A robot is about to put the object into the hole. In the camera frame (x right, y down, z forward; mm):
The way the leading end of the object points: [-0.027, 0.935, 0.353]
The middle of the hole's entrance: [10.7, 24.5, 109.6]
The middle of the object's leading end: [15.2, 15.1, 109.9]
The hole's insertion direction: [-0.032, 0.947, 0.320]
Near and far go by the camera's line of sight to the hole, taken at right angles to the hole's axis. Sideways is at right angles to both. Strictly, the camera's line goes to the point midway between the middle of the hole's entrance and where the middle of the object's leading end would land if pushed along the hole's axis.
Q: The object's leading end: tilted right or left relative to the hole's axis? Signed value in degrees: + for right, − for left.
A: 0
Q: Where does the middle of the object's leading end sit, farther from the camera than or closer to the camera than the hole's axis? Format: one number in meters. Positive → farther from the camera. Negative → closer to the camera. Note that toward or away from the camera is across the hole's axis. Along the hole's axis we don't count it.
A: +0.004
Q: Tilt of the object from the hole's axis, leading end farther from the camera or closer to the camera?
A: Farther
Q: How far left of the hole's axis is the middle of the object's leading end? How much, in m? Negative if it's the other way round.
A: -0.004
